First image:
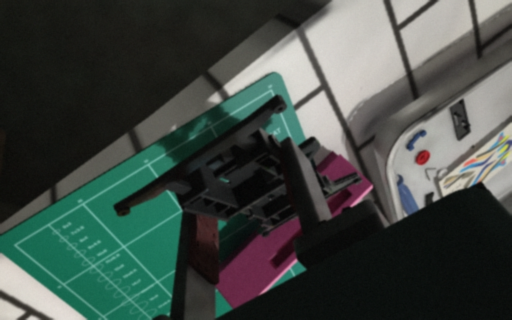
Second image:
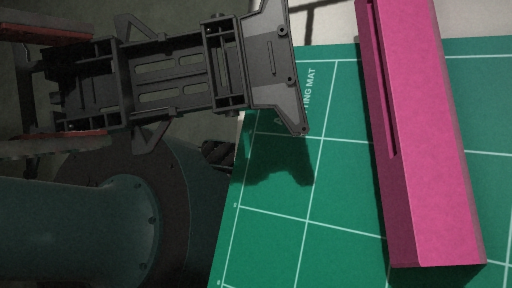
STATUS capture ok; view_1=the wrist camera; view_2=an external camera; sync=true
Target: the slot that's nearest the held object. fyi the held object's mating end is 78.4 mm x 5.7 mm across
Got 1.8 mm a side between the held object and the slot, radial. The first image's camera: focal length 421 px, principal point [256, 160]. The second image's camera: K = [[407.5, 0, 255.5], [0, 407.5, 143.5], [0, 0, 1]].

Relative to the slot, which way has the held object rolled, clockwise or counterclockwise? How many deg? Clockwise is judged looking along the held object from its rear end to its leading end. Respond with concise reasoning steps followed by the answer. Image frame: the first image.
Across its leading end, its midline runs from [263, 234] to [360, 177]
Matched to the slot, that would run from [271, 246] to [351, 165]
So it's rolled about 15° clockwise
Final answer: 15° clockwise

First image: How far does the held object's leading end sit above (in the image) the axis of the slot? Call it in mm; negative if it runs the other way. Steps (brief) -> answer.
Leading end at [310, 207], slot at [309, 227]
Gap along the axis ≈ 36.6 mm
Pushed straight in, it lands at [317, 210]
Its miss has a component of 17.5 px up in the image
Scale that way ≈ 1.33 px/mm
Offset = 17.5 / 1.33 = 13.2 mm
Final answer: 13.2

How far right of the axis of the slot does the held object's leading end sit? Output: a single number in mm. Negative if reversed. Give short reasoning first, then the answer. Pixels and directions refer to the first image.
Leading end at [310, 207], slot at [309, 227]
Gap along the axis ≈ 36.6 mm
Pushed straight in, it lands at [317, 210]
Its miss has a component of 8.6 px right
Scale that way ≈ 1.31 px/mm
Offset = 8.6 / 1.31 = 6.6 mm
Final answer: 6.6
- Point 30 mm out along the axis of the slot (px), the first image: [302, 227]
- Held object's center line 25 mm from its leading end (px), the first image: [297, 201]
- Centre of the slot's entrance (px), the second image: [380, 71]
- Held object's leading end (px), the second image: [297, 53]
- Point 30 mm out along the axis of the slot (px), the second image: [315, 73]
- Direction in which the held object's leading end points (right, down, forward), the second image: [0.98, -0.15, -0.13]
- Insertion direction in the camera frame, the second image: [1.00, -0.04, 0.02]
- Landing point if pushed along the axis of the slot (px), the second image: [373, 50]

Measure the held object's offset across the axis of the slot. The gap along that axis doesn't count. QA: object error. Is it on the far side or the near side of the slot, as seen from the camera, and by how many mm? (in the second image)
Far side, 11.1 mm

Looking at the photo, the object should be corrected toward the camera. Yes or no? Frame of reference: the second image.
Yes
